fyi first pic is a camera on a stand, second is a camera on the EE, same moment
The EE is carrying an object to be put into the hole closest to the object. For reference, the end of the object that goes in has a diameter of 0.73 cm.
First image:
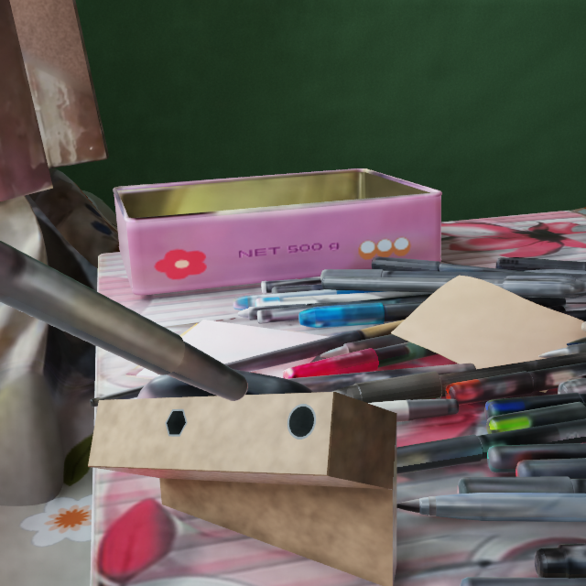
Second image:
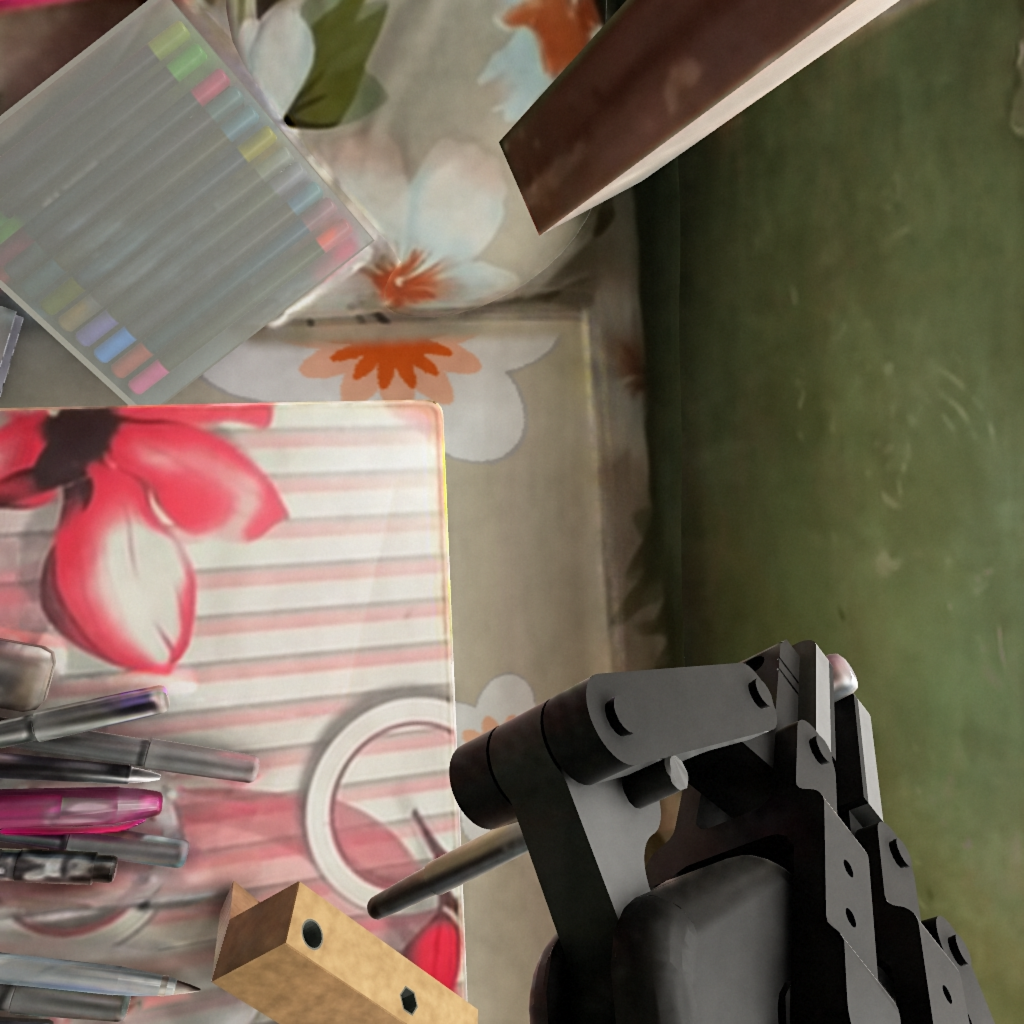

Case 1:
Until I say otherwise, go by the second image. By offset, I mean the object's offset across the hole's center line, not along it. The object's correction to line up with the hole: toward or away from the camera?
Away

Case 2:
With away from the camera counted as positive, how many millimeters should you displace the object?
2.7 mm
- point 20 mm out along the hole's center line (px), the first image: (252, 407)
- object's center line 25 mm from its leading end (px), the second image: (433, 879)
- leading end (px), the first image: (238, 389)
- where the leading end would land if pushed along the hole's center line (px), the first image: (304, 409)
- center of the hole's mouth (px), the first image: (301, 421)
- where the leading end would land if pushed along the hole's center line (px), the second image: (309, 943)
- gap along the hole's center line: 26.1 mm
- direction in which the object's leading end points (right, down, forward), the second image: [-0.75, 0.53, 0.40]
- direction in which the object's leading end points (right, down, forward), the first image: [0.53, 0.38, 0.76]
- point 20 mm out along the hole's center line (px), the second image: (360, 908)
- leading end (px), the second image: (373, 909)
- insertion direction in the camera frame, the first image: [0.60, 0.29, 0.75]
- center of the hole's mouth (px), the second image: (312, 934)
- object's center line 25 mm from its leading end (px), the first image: (170, 355)

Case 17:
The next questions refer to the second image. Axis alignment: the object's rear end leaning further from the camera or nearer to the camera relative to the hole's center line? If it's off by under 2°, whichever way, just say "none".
nearer

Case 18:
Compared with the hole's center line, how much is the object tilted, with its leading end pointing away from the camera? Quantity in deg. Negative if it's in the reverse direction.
7

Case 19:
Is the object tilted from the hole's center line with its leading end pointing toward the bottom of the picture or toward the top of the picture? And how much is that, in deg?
1° up
